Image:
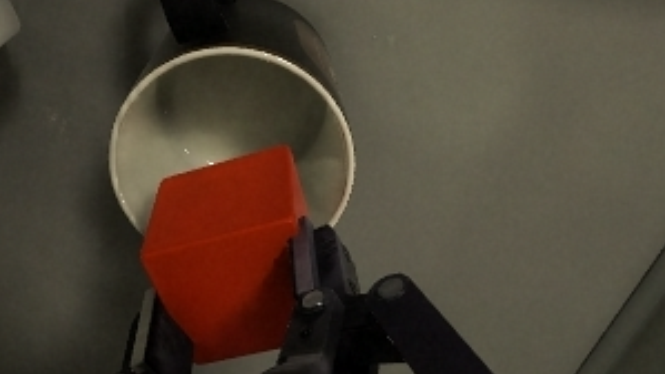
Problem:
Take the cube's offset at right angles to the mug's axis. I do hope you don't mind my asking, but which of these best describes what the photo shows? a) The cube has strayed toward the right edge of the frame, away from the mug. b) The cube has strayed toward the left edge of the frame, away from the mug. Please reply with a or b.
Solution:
a
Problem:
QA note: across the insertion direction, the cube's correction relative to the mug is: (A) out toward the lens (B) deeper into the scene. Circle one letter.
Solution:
A
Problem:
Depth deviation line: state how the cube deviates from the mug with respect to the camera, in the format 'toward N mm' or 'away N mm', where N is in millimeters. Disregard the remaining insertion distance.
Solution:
away 16.3 mm
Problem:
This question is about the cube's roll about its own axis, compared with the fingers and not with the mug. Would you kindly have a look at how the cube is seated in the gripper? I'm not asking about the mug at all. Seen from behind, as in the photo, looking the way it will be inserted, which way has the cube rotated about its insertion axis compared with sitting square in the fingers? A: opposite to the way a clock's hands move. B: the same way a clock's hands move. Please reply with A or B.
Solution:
B
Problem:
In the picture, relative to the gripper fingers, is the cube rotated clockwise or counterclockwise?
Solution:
It's rotated clockwise.
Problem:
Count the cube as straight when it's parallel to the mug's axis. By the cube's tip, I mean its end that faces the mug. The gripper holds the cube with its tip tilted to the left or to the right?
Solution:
The tip is tilted to the left.
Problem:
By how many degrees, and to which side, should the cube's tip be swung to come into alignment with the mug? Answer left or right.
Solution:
1.8 degrees, right
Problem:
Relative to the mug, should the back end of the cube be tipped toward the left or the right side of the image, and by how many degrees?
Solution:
Toward the left side, 1.8 degrees
